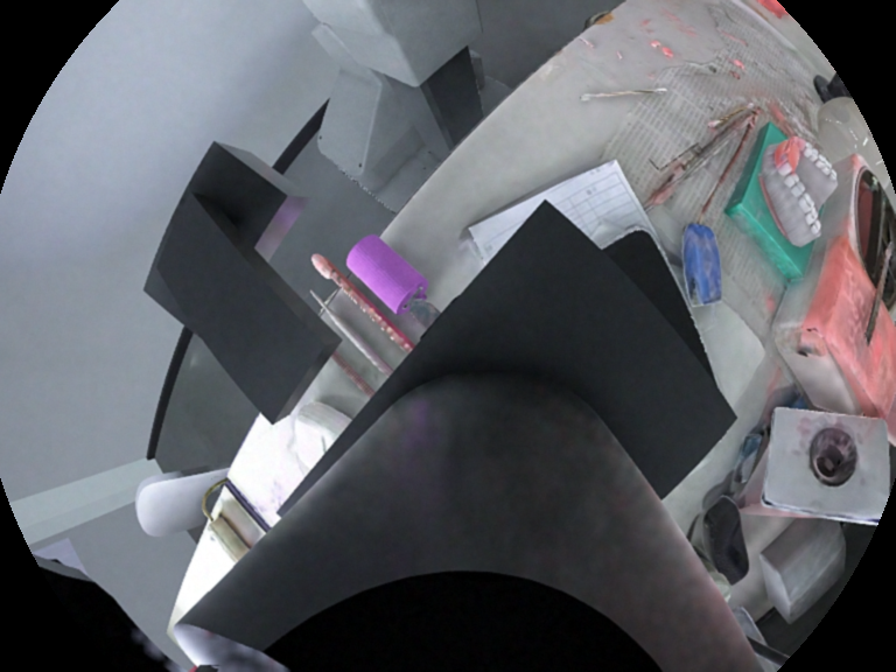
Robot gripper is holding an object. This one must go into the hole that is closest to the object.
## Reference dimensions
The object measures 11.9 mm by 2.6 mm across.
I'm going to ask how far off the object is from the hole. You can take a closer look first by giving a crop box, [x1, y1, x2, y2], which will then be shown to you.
[360, 240, 480, 360]
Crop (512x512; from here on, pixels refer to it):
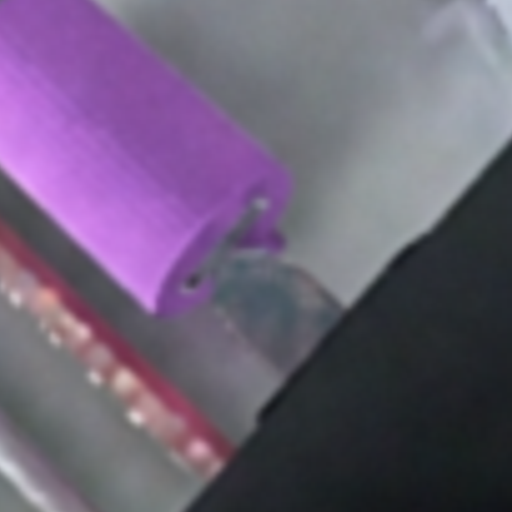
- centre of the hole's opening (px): (224, 245)
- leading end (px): (221, 259)
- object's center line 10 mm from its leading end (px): (279, 313)
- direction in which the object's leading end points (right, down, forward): [-0.72, -0.68, 0.14]
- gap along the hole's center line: 2.5 mm
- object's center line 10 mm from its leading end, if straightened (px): (279, 313)
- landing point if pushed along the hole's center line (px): (207, 246)
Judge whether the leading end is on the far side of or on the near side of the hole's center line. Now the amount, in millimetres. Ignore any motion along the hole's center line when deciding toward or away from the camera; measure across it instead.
Can't tell exactly from this view: somewhere between 10.0 mm to the near side and 0.0 mm. I'd look again from closer, or from another side.
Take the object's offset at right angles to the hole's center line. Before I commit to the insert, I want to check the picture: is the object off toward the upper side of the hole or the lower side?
It's off toward the lower side in the picture.
